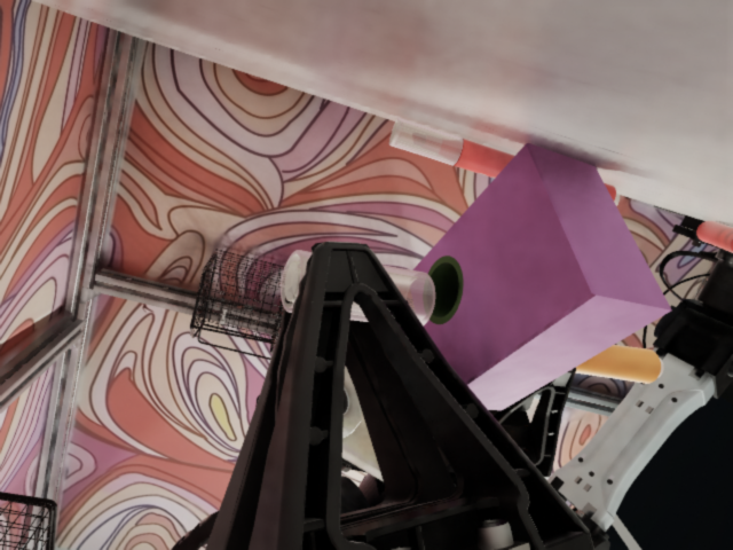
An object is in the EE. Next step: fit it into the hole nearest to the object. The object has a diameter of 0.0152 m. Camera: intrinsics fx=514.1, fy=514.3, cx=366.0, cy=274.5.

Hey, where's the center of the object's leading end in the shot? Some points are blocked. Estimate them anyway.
[419, 300]
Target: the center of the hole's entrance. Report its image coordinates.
[442, 289]
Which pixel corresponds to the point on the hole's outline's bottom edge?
[437, 317]
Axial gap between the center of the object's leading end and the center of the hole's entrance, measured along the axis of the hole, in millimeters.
12.0 mm
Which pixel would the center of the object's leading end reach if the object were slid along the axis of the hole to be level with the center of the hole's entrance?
[455, 306]
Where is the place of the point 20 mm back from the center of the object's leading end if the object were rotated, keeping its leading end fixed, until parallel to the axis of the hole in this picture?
[352, 289]
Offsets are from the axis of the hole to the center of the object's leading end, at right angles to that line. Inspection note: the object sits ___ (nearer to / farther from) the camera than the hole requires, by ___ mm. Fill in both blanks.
Nearer to, 8.0 mm
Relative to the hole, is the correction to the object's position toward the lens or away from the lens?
Away from the lens
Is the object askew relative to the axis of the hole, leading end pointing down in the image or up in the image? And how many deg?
1° up
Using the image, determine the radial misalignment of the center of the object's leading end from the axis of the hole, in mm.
8.9
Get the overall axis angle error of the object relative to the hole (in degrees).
2
